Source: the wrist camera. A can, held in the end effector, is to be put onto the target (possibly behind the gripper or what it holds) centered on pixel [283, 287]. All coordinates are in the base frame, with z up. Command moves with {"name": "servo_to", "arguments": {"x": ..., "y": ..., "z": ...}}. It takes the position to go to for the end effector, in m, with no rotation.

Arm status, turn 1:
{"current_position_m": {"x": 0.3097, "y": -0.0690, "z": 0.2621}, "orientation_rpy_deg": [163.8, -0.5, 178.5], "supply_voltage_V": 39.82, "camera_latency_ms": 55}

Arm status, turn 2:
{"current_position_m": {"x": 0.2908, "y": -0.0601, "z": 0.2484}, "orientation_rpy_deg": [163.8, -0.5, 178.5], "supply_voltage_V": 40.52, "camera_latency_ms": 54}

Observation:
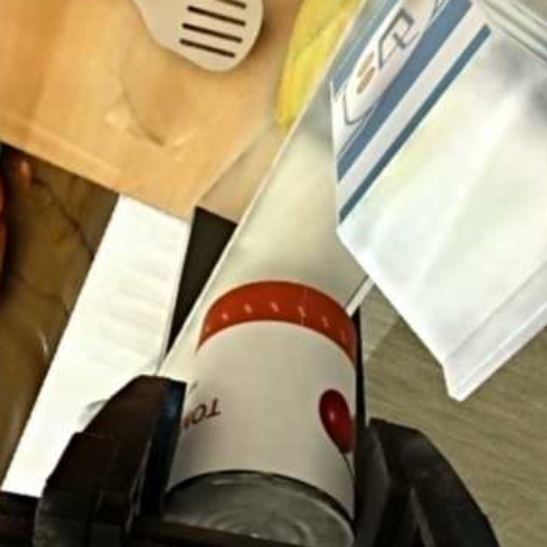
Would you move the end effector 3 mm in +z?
{"name": "servo_to", "arguments": {"x": 0.2908, "y": -0.0601, "z": 0.2514}}
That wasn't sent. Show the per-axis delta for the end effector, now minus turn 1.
{"x": -0.0189, "y": 0.0089, "z": -0.0137}
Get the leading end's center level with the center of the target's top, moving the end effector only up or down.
{"name": "servo_to", "arguments": {"x": 0.2908, "y": -0.0601, "z": 0.2243}}
